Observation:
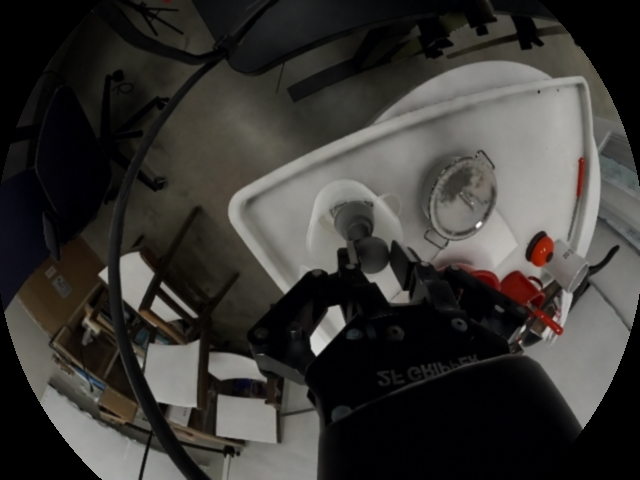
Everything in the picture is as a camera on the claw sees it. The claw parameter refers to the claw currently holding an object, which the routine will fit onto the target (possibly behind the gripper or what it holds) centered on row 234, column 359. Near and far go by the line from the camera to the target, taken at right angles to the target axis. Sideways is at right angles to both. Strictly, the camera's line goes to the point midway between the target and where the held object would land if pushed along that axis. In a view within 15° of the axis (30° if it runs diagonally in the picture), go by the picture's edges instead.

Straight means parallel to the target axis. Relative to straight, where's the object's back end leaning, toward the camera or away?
It's leaning toward the camera.
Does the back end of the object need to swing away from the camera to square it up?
Yes
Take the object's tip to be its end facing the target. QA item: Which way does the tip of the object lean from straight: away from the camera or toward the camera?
The tip leans 7.7° away from the camera.
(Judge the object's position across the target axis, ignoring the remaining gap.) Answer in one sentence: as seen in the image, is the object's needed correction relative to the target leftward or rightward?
Its needed correction is leftward.
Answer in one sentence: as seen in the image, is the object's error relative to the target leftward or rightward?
Its error is rightward.
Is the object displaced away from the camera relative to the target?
Yes
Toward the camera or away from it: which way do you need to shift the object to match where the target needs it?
Toward
